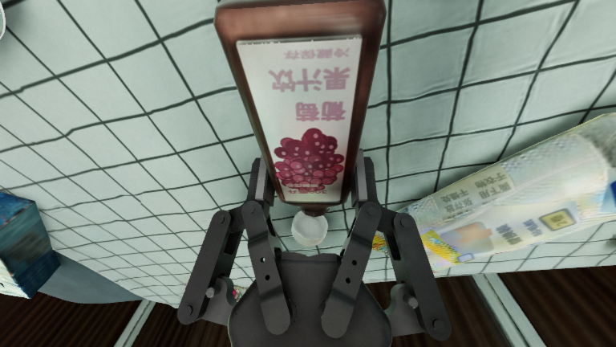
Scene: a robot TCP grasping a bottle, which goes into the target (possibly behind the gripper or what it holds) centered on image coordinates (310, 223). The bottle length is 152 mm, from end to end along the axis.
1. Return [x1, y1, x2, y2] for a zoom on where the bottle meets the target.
[230, 100, 410, 280]
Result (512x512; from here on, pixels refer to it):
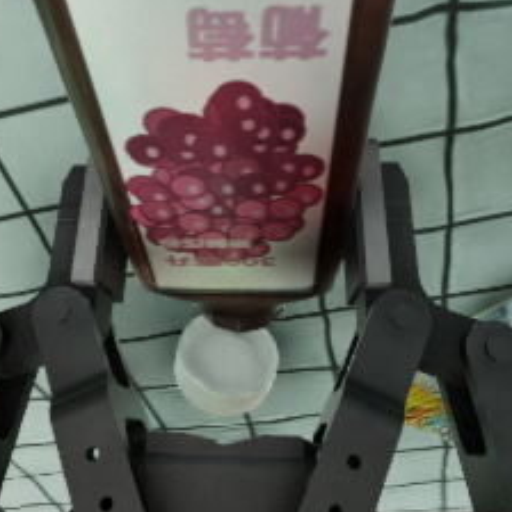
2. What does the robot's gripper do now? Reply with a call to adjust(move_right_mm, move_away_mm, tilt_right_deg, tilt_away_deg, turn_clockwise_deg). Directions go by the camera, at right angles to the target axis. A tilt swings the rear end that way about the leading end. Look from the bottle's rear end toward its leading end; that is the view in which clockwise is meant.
adjust(1.6, -2.9, 9, 16, 0)
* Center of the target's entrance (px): (228, 350)
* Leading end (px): (241, 289)
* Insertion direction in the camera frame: [-0.16, 0.75, 0.64]
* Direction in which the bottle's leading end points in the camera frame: [0.06, 0.60, 0.80]
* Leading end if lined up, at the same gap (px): (244, 297)
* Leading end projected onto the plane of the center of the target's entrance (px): (226, 342)
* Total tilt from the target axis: 18°
